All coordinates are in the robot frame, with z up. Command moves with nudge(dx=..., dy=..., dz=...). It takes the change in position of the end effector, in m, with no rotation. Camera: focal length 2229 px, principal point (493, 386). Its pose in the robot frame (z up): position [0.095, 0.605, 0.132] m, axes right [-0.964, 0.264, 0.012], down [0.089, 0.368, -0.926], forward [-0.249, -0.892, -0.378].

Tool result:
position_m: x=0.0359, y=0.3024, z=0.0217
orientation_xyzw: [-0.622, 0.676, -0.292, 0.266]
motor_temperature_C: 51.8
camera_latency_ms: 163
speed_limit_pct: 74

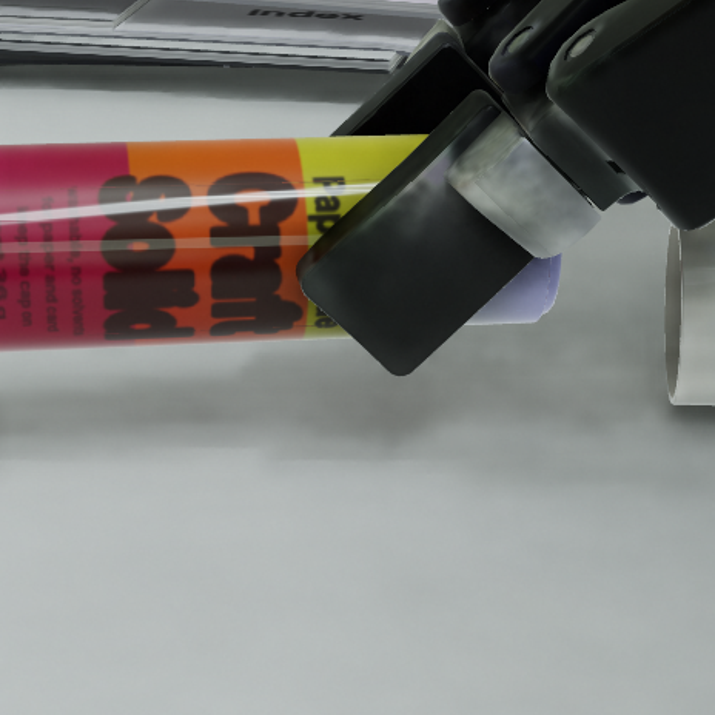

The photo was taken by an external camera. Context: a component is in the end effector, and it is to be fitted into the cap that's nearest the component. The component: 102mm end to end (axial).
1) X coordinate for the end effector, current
0.0359

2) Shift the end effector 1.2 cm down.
nudge(dx=0.0000, dy=0.0000, dz=-0.0120)
